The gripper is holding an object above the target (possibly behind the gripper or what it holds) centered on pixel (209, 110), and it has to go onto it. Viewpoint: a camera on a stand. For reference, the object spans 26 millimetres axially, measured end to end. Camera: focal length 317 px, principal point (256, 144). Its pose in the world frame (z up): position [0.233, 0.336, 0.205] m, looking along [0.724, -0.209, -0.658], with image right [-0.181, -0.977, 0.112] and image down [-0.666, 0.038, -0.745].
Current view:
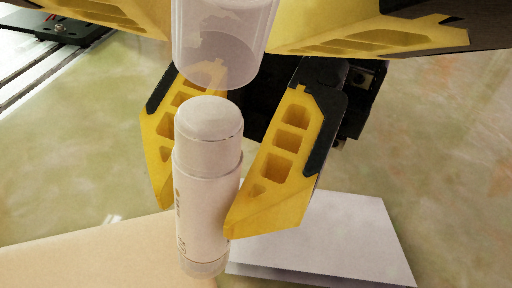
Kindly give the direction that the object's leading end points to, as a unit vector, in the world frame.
[0.28, 0.05, -0.96]
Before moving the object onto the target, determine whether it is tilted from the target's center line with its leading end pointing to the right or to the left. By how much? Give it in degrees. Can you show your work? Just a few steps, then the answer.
Leading end at (216, 58)
10 mm back along its center line: (220, 30)
If it were straight, that would be at (218, 24)
The difference has a component of 2.9 px to the right
At about 3.74 px/mm, that's 2.9 / 3.74 = 0.8 mm
Its top leans asin(0.8 / 10) = 5° that way, so its leading end points to the left
Answer: left, 5°
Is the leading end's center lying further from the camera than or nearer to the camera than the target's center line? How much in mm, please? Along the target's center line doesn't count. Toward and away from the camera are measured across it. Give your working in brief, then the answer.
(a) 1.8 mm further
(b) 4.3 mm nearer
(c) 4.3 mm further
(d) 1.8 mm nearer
Leading end at (216, 58), target at (209, 110)
Gap along the axis ≈ 15.8 mm
Pushed straight on, it lands at (215, 102)
Its miss has a component of 7.8 px further from the camera
Scale that way ≈ 1.81 px/mm
Offset = 7.8 / 1.81 = 4.3 mm
Answer: c
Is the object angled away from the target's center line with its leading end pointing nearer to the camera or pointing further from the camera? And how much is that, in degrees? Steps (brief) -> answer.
Leading end at (216, 58)
10 mm back along its center line: (220, 30)
If it were straight, that would be at (218, 24)
The difference has a component of 4.0 px nearer to the camera
At about 1.46 px/mm, that's 4.0 / 1.46 = 2.7 mm
Its top leans asin(2.7 / 10) = 16° that way, so its leading end points further from the camera
Answer: further, 16°
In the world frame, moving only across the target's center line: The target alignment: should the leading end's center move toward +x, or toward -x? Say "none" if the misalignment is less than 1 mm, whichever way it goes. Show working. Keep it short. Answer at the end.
Move to the right ≈ -1.8 mm, along [-0.10, -1.00, 0.00]
Move further from the camera ≈ -4.3 mm, along [1.00, -0.10, 0.00]
x: -1.8 × -0.1 + -4.3 × 1.0 = -4.1 mm
Answer: -x
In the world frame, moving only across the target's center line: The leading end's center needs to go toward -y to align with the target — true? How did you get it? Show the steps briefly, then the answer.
Move to the right ≈ -1.8 mm, along [-0.10, -1.00, 0.00]
Move further from the camera ≈ -4.3 mm, along [1.00, -0.10, 0.00]
y: -1.8 × -1.0 + -4.3 × -0.1 = 2.2 mm
Answer: no
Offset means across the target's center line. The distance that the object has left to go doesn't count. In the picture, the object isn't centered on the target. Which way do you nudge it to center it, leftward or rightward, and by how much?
Leftward, 1.8 mm
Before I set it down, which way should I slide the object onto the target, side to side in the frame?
Left
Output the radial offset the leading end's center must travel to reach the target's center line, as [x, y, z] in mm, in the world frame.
[-4.1, 2.2, 0.0]
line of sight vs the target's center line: 54°
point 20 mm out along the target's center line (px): (210, 50)
